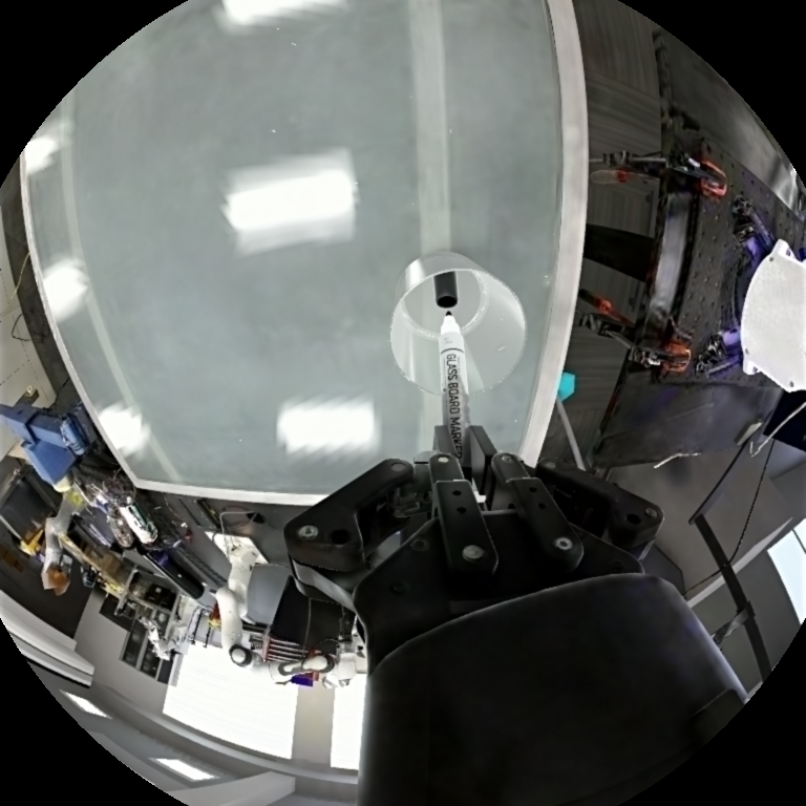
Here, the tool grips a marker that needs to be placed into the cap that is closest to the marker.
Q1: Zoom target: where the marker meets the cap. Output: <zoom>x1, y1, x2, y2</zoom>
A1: <zoom>390, 270, 500, 380</zoom>
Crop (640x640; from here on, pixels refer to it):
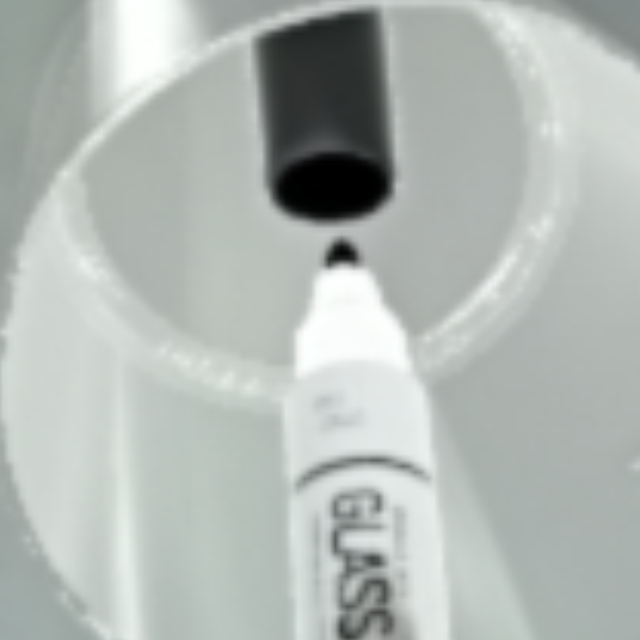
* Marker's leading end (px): (340, 241)
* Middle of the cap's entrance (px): (332, 186)

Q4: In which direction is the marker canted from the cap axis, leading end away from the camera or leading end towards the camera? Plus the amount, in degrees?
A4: 6° away

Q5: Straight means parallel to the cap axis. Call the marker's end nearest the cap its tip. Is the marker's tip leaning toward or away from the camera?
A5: It's leaning away from the camera.
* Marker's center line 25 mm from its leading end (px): (355, 408)

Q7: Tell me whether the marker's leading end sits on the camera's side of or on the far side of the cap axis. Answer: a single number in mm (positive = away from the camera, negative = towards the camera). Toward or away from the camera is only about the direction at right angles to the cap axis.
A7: 1.6
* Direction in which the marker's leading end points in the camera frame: [0.02, -0.90, 0.43]
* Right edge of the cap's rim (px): (388, 182)
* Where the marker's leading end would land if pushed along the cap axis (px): (336, 194)
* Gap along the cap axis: 7.2 mm
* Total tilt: 6°
